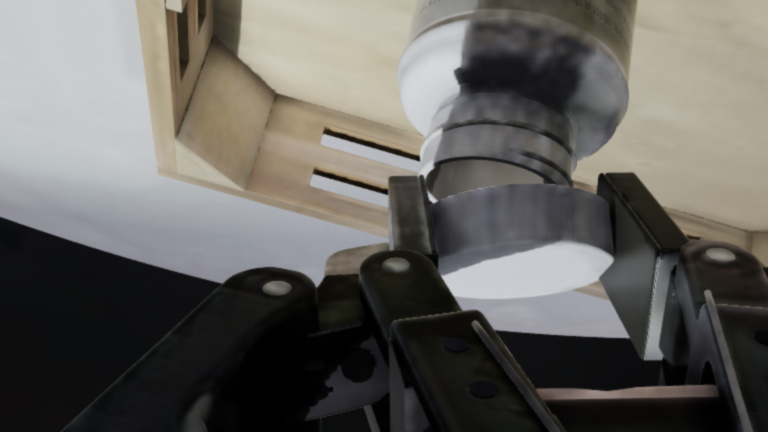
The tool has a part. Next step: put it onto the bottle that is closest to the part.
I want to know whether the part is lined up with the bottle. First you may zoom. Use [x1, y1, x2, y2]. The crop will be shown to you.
[280, 0, 690, 410]
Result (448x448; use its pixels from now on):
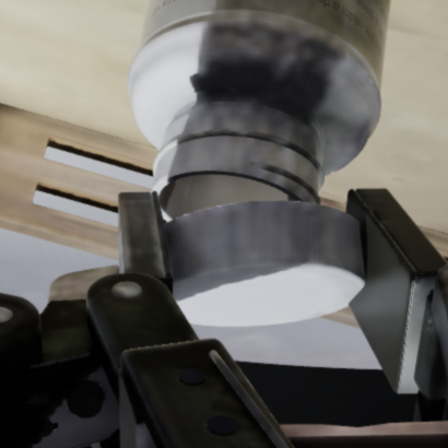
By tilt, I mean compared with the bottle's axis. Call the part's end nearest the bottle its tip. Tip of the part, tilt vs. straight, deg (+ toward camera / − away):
4°
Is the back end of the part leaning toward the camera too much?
No
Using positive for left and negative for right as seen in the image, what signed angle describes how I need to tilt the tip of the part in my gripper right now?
-13°
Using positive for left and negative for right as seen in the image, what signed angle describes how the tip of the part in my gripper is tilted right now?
13°
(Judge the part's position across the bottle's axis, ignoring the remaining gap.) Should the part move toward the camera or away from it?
away
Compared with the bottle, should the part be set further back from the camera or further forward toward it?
Further back
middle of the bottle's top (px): (231, 211)
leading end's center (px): (251, 241)
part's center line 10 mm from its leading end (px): (256, 292)
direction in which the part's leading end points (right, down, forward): [-0.03, -0.94, 0.35]
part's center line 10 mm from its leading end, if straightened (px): (243, 290)
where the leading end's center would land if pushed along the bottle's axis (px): (262, 175)
